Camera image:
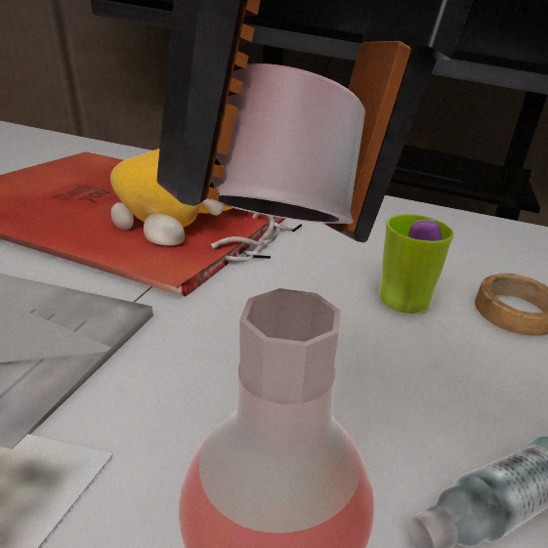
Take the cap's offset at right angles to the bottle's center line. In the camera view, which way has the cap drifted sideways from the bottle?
To the left
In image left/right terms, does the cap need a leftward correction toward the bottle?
No
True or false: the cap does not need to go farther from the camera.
True
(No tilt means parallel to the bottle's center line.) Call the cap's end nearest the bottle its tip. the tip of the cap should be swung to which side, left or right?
right
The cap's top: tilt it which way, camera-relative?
Toward the camera.
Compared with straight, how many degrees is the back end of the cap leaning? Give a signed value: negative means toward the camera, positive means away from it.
+28°
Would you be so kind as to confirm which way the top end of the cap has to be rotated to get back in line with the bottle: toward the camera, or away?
Toward
